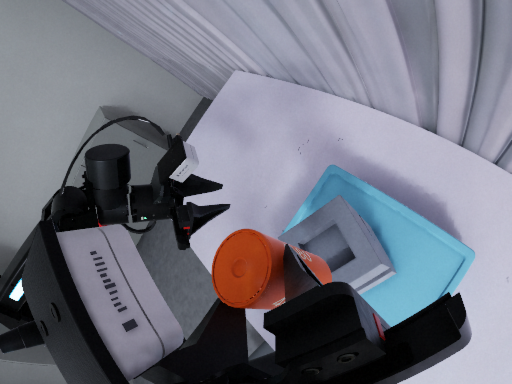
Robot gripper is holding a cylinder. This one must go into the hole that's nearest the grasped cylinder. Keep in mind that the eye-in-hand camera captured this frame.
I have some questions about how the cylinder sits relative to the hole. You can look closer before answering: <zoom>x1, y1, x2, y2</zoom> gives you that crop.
<zoom>200, 150, 430, 380</zoom>
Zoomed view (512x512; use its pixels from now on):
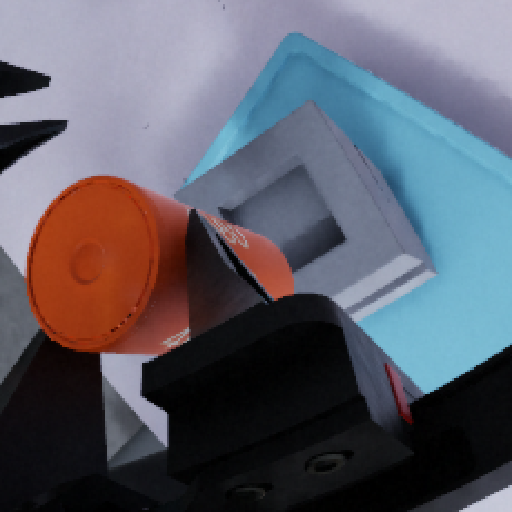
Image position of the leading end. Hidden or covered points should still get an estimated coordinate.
[235, 293]
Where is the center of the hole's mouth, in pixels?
[278, 222]
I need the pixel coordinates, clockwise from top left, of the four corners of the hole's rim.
[216, 206], [297, 152], [347, 239], [258, 293]
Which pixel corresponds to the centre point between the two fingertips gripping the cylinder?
[142, 265]
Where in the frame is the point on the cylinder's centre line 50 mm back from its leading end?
[155, 277]
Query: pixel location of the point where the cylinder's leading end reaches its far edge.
[184, 280]
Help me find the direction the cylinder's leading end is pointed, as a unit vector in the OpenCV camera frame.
[0.62, 0.37, 0.69]
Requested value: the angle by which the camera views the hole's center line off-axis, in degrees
21.5 degrees
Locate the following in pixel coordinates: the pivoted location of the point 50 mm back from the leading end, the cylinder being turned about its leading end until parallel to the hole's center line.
[164, 290]
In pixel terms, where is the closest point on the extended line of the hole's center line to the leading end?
[216, 201]
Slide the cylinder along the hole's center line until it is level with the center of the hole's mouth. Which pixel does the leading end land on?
[295, 295]
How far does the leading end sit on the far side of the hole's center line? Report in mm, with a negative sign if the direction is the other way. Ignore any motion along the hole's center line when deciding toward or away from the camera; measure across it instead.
-15.9
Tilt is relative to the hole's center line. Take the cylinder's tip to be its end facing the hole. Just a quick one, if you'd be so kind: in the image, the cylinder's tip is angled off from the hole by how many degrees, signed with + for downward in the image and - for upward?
+3.5°
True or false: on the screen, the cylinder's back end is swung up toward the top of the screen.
True
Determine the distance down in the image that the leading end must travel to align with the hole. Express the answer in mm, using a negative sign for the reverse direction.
-32.4
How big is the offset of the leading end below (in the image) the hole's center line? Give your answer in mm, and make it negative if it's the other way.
32.4
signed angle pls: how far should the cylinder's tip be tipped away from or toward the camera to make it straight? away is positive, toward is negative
+4.5°
